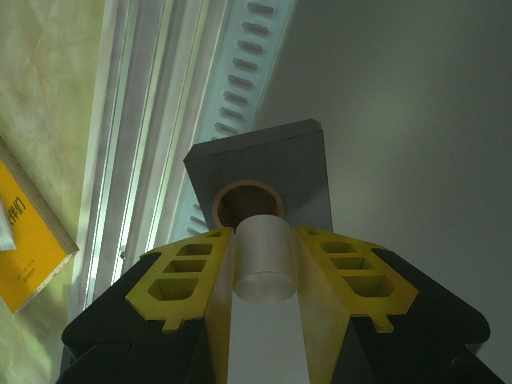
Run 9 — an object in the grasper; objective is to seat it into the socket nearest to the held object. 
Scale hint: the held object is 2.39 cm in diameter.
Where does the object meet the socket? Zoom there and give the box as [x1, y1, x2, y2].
[180, 150, 340, 310]
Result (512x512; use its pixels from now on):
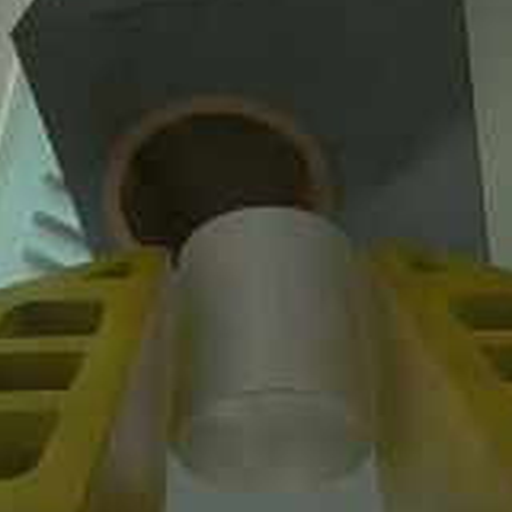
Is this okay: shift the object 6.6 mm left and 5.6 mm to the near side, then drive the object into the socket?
Not yet. Tilt the object's back end 14 degrees to the near side, pivoting on its leading end. Then make that move, and push it straight in.
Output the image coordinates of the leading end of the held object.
(266,267)
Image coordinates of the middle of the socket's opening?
(217,200)
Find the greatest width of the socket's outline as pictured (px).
197
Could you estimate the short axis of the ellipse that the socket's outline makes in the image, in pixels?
167
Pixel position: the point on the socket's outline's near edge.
(215,111)
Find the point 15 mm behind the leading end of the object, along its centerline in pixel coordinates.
(270,363)
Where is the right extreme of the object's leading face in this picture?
(354,266)
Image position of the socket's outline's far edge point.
(220,279)
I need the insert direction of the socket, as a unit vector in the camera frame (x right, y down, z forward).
[-0.01, -0.46, 0.89]
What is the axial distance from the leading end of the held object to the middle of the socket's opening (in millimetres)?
8.6
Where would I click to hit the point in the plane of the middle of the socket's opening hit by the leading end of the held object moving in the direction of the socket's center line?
(264,232)
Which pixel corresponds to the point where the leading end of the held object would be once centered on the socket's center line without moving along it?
(216,234)
